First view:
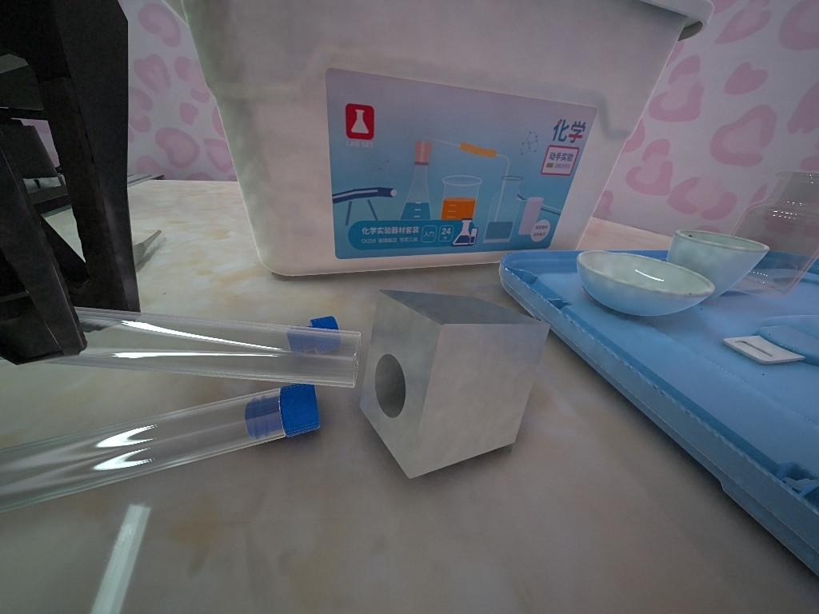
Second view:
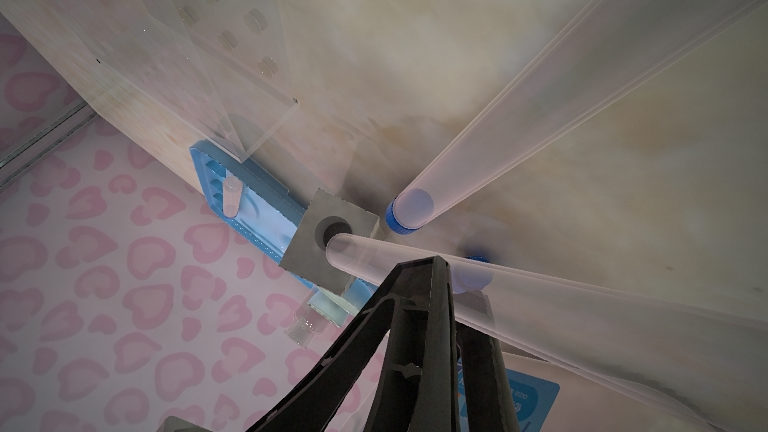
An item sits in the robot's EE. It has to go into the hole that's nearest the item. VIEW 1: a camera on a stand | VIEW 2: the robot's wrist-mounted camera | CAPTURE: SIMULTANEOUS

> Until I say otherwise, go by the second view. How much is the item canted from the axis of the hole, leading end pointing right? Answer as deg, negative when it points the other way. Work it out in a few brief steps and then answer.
Leading end at [342, 250]
50 mm back along its center line: [403, 270]
If it were straight, that would be at [325, 245]
The difference has a component of 76.9 px right
At about 3.39 px/mm, that's 76.9 / 3.39 = 22.7 mm
Its back end leans asin(22.7 / 50) = 27° that way, so its leading end points left
Answer: -27

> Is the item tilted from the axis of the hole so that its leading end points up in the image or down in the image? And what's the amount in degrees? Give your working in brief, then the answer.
Leading end at [342, 250]
50 mm back along its center line: [403, 270]
If it were straight, that would be at [325, 245]
The difference has a component of 24.3 px down in the image
At about 3.41 px/mm, that's 24.3 / 3.41 = 7.1 mm
Its back end leans asin(7.1 / 50) = 8° that way, so its leading end points up in the image
Answer: Up, 8°

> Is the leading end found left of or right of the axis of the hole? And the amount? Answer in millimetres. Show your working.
Leading end at [342, 250], hole at [333, 234]
Gap along the axis ≈ 6.9 mm
Pushed straight in, it lands at [344, 251]
Its miss has a component of 11.1 px right
Scale that way ≈ 2.24 px/mm
Offset = 11.1 / 2.24 = 5.0 mm
Answer: Right, 5.0 mm

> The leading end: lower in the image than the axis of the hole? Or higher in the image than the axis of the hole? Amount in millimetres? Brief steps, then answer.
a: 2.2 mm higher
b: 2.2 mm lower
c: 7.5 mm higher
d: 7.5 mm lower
Leading end at [342, 250], hole at [333, 234]
Gap along the axis ≈ 6.9 mm
Pushed straight in, it lands at [344, 251]
Its miss has a component of 16.7 px down in the image
Scale that way ≈ 2.24 px/mm
Offset = 16.7 / 2.24 = 7.5 mm
Answer: d
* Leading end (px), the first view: [357, 359]
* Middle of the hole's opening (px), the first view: [388, 385]
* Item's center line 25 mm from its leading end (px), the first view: [264, 351]
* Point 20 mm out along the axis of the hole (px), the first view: [314, 394]
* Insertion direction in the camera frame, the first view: [0.83, 0.04, 0.55]
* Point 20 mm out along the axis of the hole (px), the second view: [327, 230]
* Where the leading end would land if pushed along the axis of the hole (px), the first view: [379, 357]
